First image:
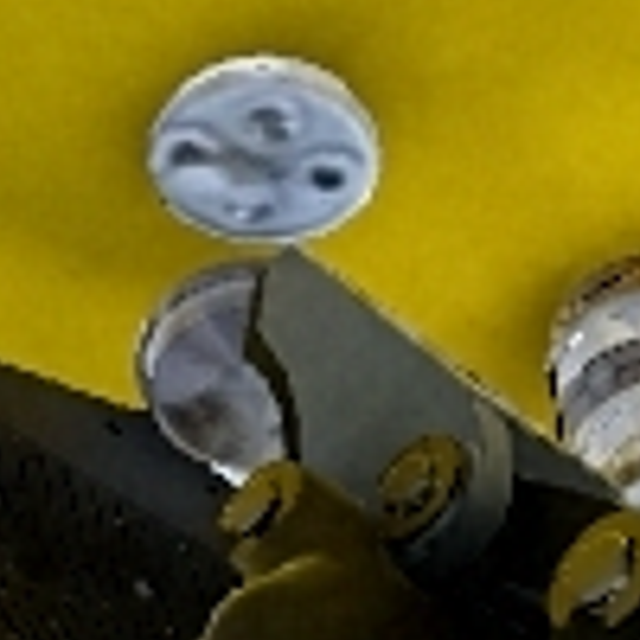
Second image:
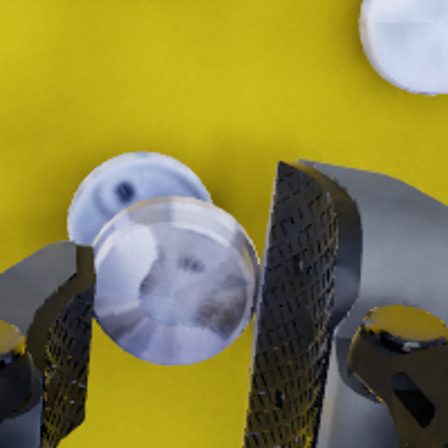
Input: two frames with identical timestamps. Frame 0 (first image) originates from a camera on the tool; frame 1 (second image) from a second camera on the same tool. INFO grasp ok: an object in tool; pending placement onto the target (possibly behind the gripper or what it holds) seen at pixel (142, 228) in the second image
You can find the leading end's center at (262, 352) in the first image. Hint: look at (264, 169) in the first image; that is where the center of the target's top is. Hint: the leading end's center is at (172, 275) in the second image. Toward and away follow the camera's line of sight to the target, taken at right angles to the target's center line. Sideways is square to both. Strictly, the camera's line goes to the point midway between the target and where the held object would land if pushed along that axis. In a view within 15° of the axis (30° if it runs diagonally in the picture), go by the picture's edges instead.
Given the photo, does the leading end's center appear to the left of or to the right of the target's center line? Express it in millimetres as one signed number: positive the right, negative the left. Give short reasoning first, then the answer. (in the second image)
Leading end at (172, 275), target at (142, 228)
Gap along the axis ≈ 25.8 mm
Pushed straight on, it lands at (149, 222)
Its miss has a component of 8.5 px to the right
Scale that way ≈ 5.73 px/mm
Offset = 8.5 / 5.73 = 1.5 mm
So: 1.5
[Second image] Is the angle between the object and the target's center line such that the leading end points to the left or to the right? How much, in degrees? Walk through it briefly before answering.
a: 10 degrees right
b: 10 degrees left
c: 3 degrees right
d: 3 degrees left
Leading end at (172, 275)
10 mm back along its center line: (173, 307)
If it were straight, that would be at (184, 300)
The difference has a component of 12.7 px to the left
At about 7.17 px/mm, that's 12.7 / 7.17 = 1.8 mm
Its back end leans asin(1.8 / 10) = 10° that way, so its leading end points to the right
So: a
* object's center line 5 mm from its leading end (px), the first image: (263, 383)
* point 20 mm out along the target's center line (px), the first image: (263, 301)
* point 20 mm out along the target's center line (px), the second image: (159, 267)
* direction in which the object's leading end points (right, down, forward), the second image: [0.03, -0.31, 0.95]
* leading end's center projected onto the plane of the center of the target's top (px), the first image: (264, 179)
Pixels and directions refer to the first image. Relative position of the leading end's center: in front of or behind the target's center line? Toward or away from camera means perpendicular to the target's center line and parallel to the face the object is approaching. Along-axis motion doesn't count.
behind
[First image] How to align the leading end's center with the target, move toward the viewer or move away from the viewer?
toward
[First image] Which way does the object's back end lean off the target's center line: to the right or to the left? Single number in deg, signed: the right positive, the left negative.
1
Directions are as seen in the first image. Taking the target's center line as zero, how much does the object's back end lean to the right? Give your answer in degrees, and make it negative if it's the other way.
1
